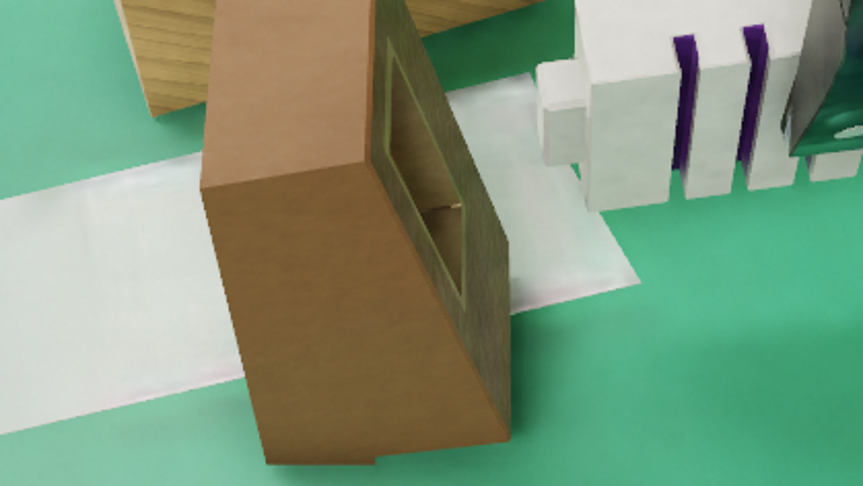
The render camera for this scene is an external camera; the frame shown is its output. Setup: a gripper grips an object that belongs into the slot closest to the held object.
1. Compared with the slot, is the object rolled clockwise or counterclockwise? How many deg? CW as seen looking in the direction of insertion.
5° counterclockwise
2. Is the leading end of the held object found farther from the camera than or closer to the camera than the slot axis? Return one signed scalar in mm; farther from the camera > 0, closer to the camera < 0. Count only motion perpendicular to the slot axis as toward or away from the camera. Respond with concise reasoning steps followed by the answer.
Leading end at (539, 116), slot at (428, 180)
Gap along the axis ≈ 15.1 mm
Pushed straight in, it lands at (436, 134)
Its miss has a component of 14.9 px farther from the camera
Scale that way ≈ 1.57 px/mm
Offset = 14.9 / 1.57 = 9.5 mm
Final answer: 9.5
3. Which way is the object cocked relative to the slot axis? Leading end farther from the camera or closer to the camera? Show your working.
If it were straight, the object would be seen about 81° from end-on
It's seen about 94° from end-on
Its back end leans 94 - 81 = 13° farther from the camera, so its leading end points closer to the camera
Final answer: Closer
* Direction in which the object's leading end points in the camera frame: [-0.99, 0.13, 0.10]
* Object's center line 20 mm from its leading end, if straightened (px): (683, 92)
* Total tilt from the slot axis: 13°
